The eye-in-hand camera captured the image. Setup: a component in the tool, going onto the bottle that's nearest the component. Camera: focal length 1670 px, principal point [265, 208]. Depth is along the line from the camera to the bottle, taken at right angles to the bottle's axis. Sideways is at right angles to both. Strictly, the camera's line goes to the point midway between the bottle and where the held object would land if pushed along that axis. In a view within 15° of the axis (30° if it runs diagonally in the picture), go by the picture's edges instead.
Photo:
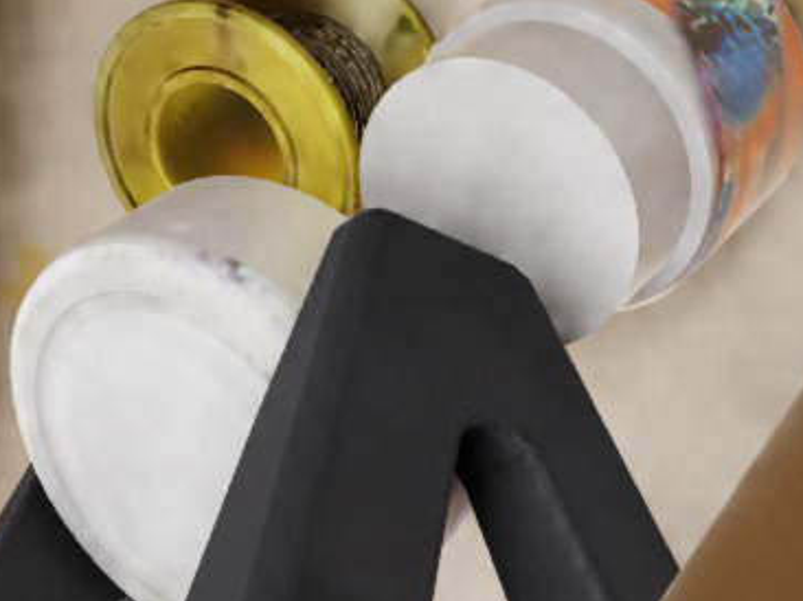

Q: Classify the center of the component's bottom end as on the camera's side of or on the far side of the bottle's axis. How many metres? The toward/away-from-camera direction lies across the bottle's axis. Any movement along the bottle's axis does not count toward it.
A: far side, 0.008 m
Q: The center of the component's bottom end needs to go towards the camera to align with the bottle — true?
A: yes
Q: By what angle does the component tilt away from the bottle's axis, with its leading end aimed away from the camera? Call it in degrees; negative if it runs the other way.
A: -1
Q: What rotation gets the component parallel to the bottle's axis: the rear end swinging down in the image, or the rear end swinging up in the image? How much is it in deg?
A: 0°
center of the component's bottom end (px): [286, 380]
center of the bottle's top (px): [492, 208]
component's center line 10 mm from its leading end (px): [206, 449]
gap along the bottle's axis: 0.021 m
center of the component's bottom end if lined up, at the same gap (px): [356, 326]
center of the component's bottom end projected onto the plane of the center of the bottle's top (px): [425, 260]
